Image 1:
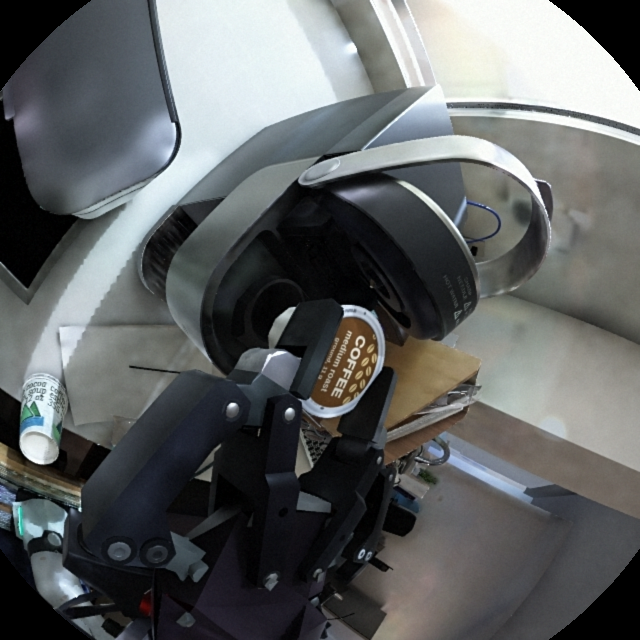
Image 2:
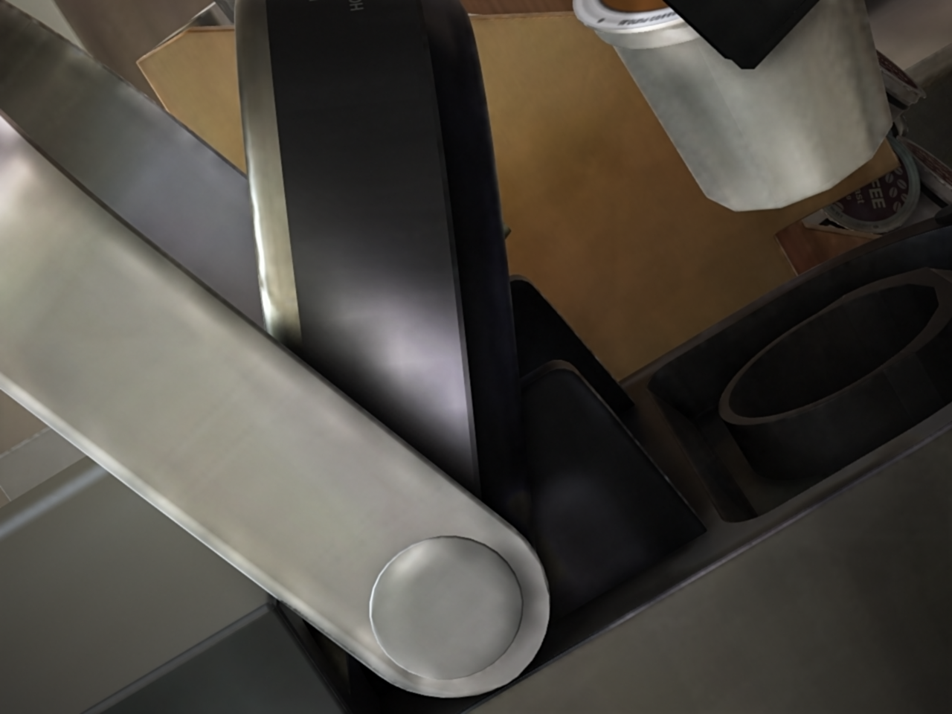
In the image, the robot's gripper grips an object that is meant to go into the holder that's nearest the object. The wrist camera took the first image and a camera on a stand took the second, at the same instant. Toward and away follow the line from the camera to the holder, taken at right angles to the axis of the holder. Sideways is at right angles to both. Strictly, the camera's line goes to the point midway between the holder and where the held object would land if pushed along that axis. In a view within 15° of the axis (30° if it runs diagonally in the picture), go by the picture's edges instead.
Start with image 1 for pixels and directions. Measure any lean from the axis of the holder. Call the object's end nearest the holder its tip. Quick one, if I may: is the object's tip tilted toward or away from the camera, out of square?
Away
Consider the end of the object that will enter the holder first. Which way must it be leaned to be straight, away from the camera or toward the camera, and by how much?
Toward the camera, 15°
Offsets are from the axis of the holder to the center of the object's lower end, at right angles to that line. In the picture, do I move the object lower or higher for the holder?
Move it higher in the picture.
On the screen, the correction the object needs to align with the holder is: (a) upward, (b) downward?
(a) upward
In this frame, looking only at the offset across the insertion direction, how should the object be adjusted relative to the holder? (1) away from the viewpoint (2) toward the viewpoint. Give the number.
1
